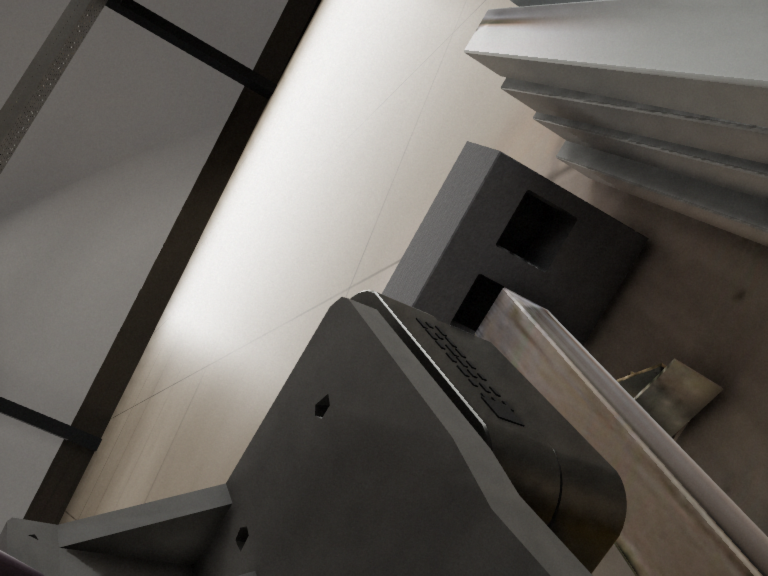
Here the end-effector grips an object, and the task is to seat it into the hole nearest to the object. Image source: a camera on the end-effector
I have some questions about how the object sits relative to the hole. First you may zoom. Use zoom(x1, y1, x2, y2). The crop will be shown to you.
zoom(400, 200, 620, 420)
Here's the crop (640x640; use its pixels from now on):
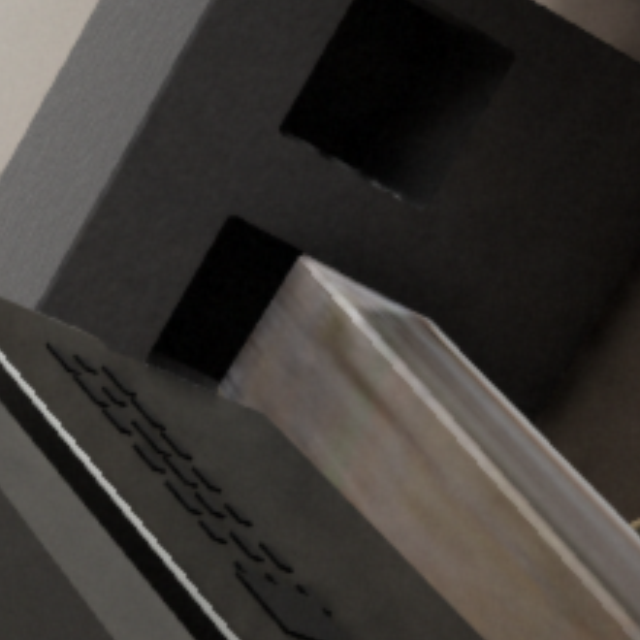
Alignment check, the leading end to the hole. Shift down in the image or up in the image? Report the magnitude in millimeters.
1.9 mm up
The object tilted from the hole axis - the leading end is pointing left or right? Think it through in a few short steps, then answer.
Leading end at (325, 357)
50 mm back along its center line: (449, 510)
If it were straight, that would be at (467, 485)
The difference has a component of 16.6 px left
At about 8.07 px/mm, that's 16.6 / 8.07 = 2.1 mm
Its tail end leans asin(2.1 / 50) = 2° that way, so its leading end points right
So: Right
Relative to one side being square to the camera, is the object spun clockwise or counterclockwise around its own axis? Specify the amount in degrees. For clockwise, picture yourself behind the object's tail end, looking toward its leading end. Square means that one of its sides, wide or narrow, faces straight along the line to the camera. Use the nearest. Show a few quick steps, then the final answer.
Across its leading end, its midline runs from (282, 426) to (369, 288)
Square to the camera, that would run from (260, 409) to (391, 306)
So it's rolled about 21° counterclockwise
So: 21 degrees counterclockwise
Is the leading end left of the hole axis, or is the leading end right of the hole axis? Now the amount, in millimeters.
7.2 mm right
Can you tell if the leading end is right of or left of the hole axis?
Right
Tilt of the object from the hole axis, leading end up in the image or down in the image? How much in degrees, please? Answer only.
3 degrees up
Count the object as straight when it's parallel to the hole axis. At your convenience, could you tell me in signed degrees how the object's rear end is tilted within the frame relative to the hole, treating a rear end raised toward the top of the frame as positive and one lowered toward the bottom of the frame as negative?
-3°
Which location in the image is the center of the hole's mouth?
(259, 331)
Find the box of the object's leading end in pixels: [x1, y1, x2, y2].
[214, 252, 435, 459]
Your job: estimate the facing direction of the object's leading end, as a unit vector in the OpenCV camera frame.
[-0.14, -0.32, 0.94]
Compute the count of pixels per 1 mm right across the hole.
6.9
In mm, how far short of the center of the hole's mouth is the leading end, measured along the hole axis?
7.5 mm
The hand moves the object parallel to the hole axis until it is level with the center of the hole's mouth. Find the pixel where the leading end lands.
(307, 341)
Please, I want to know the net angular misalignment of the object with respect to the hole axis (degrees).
4
